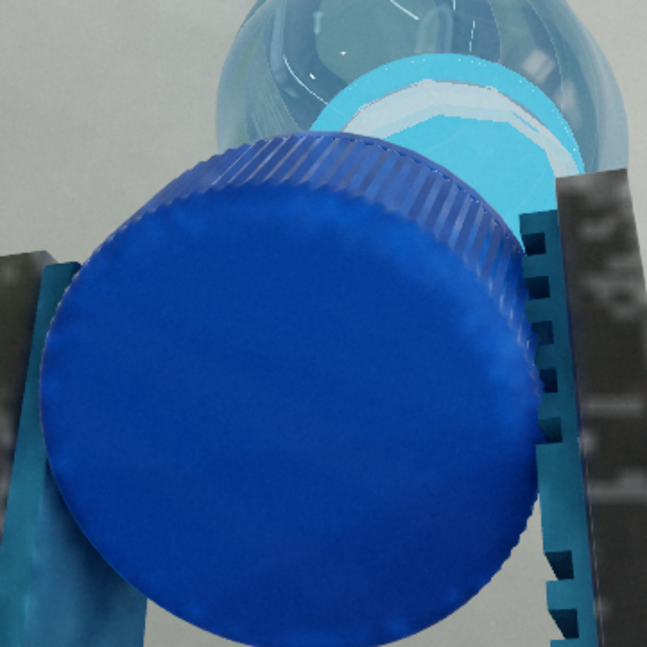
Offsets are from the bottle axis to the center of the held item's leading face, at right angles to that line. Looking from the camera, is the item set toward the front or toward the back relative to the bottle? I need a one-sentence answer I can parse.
It is set toward the front.

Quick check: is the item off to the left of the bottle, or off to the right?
It's off to the left.

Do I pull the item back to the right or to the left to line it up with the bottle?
right

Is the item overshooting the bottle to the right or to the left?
left

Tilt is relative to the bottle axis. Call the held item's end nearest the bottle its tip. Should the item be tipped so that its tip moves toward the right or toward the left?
Its tip should move toward the left.
